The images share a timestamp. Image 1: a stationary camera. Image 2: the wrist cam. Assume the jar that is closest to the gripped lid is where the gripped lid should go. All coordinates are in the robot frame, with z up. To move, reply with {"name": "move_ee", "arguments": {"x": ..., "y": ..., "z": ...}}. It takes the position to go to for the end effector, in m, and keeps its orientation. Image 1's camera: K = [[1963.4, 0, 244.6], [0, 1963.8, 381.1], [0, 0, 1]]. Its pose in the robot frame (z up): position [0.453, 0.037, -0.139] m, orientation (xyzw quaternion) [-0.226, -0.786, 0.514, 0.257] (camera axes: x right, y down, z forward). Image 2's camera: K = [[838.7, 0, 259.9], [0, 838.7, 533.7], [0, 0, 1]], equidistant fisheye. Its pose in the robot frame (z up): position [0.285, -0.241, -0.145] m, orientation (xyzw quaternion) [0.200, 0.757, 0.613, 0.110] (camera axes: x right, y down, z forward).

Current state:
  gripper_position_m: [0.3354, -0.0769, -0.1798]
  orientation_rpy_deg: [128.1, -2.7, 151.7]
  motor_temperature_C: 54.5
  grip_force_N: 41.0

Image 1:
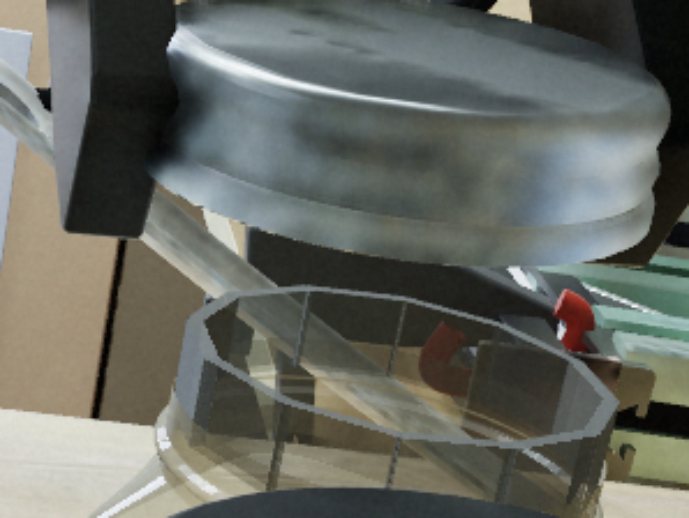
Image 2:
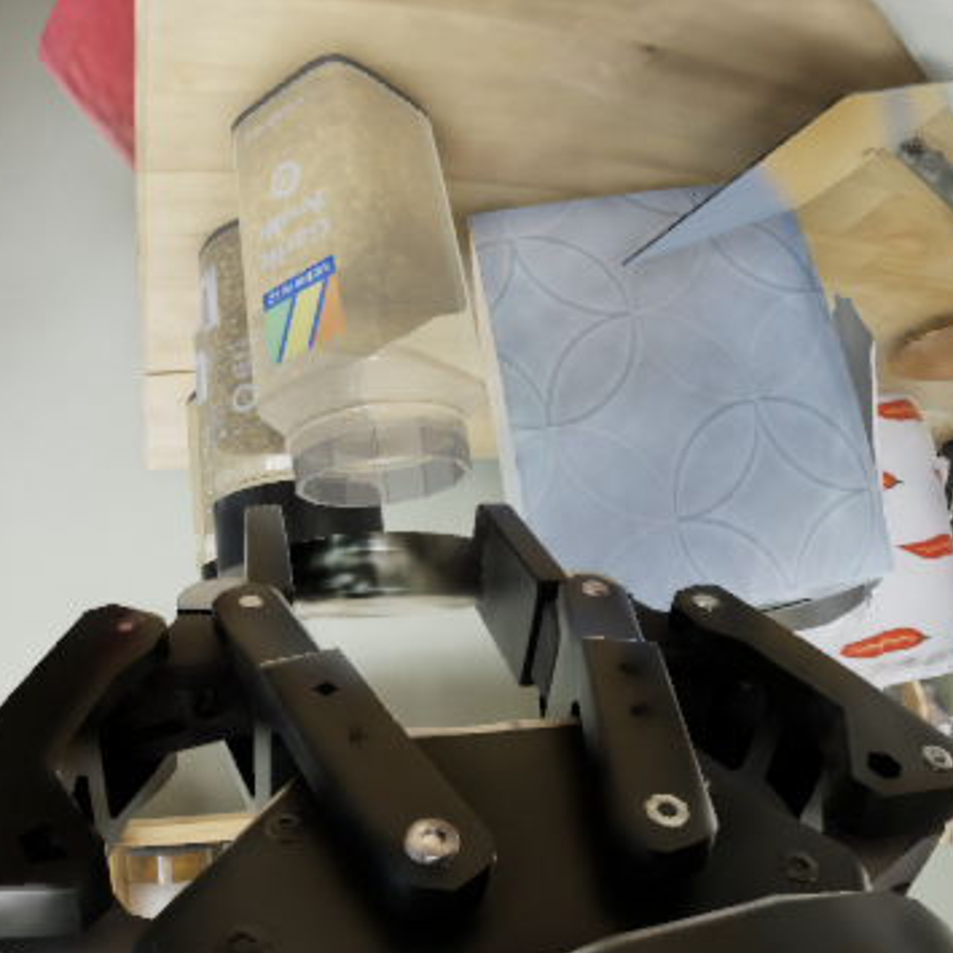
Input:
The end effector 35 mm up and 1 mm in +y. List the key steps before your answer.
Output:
Now at [0.3354, -0.0769, -0.1798]
Move by [0.0000, 0.0010, 0.0350]
x: 0.3354 + 0.0000 = 0.3354
y: -0.0769 + 0.0010 = -0.0759
z: -0.1798 + 0.0350 = -0.1448
Final answer: {"name": "move_ee", "arguments": {"x": 0.3354, "y": -0.0759, "z": -0.1448}}
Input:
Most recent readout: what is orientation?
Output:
[128.1, -2.7, 151.7]
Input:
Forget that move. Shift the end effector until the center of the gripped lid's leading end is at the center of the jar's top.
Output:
{"name": "move_ee", "arguments": {"x": 0.3333, "y": -0.0733, "z": -0.1952}}
